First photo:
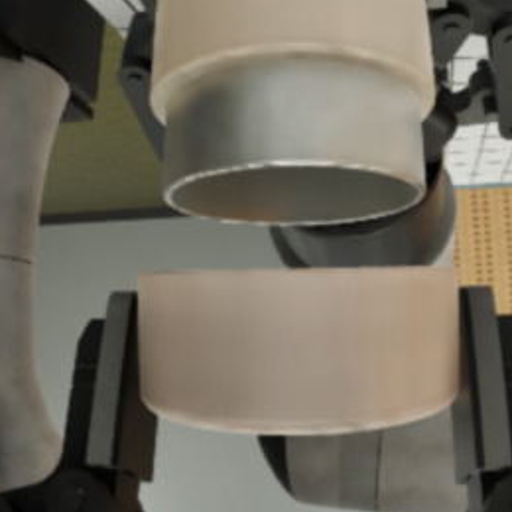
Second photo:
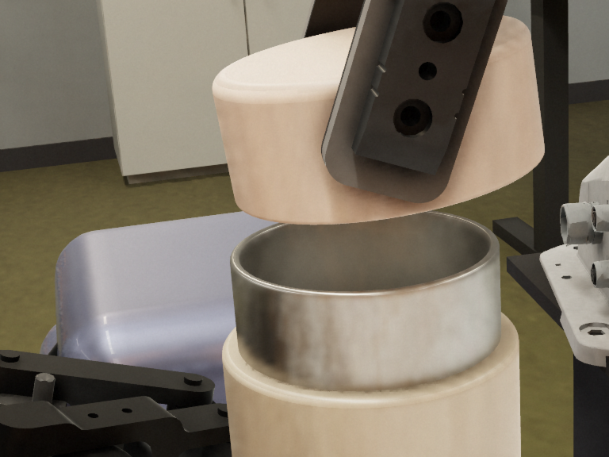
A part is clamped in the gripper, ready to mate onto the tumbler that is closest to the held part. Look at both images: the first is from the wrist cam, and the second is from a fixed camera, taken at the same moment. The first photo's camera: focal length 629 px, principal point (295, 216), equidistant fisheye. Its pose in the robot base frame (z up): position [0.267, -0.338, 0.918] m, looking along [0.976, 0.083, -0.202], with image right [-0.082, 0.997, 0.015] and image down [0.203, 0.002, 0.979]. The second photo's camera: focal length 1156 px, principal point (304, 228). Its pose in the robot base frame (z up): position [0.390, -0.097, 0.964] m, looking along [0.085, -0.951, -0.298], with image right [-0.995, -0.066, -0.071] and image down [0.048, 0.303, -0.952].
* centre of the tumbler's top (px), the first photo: (294, 201)
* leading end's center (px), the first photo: (297, 270)
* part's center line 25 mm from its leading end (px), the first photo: (299, 393)
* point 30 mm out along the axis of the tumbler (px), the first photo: (296, 342)
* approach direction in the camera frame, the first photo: [-0.02, -0.98, 0.20]
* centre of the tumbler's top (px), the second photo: (363, 245)
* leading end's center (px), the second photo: (387, 172)
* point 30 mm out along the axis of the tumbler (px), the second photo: (355, 104)
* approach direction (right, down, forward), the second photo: [0.07, 0.95, 0.30]
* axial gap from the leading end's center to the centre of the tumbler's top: 16 mm
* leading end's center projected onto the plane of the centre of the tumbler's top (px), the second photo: (391, 244)
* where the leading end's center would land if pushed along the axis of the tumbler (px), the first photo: (296, 194)
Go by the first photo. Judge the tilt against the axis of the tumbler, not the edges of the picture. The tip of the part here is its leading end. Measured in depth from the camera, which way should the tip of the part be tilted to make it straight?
Away from the camera
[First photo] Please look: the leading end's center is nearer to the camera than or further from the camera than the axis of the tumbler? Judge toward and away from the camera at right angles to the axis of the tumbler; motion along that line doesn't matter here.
nearer
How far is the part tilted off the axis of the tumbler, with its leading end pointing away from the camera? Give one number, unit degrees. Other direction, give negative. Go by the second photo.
1
